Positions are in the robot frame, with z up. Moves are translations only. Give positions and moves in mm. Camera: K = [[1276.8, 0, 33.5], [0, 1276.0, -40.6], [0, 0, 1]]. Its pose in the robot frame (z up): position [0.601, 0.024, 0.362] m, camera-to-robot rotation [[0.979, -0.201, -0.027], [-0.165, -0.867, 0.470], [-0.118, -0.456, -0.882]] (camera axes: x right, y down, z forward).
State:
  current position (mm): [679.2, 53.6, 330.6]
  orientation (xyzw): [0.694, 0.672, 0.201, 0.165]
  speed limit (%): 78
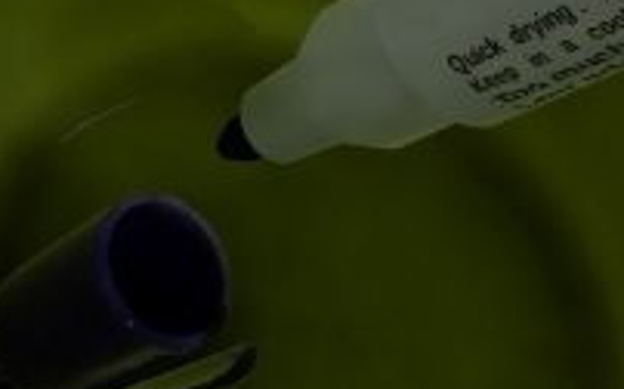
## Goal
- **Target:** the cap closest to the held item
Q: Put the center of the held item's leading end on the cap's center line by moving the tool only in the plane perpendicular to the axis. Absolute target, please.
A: [678.8, 46.1, 330.9]
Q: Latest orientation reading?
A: [0.694, 0.672, 0.201, 0.165]
